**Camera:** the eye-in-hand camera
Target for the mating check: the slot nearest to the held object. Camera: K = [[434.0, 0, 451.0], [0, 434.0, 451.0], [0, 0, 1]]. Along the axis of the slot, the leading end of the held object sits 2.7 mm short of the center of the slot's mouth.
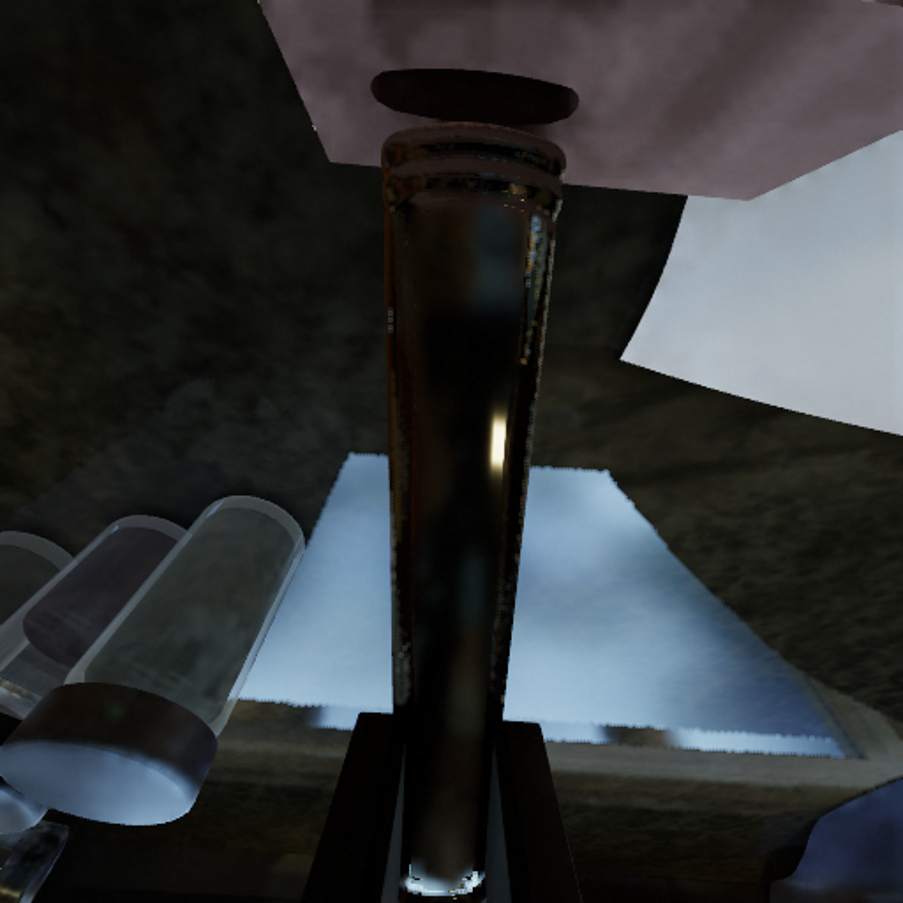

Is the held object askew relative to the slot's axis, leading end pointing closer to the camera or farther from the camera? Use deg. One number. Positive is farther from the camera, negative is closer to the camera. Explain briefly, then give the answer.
Leading end at x=475, y=135
50 mm back along its center line: x=456, y=553
If it were straight, that would be at x=451, y=542
The difference has a component of 11.7 px closer to the camera
At about 3.17 px/mm, that's 11.7 / 3.17 = 3.7 mm
Its tail end leans asin(3.7 / 50) = 4° that way, so its leading end points farther from the camera
Answer: 4

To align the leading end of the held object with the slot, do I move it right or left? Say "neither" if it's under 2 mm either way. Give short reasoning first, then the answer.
Leading end at x=475, y=135, slot at x=475, y=99
Gap along the axis ≈ 2.7 mm
Pushed straight in, it lands at x=476, y=108
Its miss has a component of 1.8 px right
Scale that way ≈ 8.98 px/mm
Offset = 1.8 / 8.98 = 0.2 mm
Answer: neither

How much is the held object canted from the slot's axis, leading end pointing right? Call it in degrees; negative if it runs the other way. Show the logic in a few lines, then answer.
Leading end at x=475, y=135
50 mm back along its center line: x=456, y=553
If it were straight, that would be at x=451, y=542
The difference has a component of 5.2 px right
At about 7.43 px/mm, that's 5.2 / 7.43 = 0.7 mm
Its tail end leans asin(0.7 / 50) = 1° that way, so its leading end points left
Answer: -1

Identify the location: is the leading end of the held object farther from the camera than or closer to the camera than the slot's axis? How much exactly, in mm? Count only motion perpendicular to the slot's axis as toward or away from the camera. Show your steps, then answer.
Leading end at x=475, y=135, slot at x=475, y=99
Gap along the axis ≈ 2.7 mm
Pushed straight in, it lands at x=476, y=108
Its miss has a component of 8.8 px farther from the camera
Scale that way ≈ 5.15 px/mm
Offset = 8.8 / 5.15 = 1.7 mm
Answer: 1.7 mm farther
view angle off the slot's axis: 63°
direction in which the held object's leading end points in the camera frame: [0.04, -0.99, -0.14]
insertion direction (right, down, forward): [0.05, -0.98, -0.21]
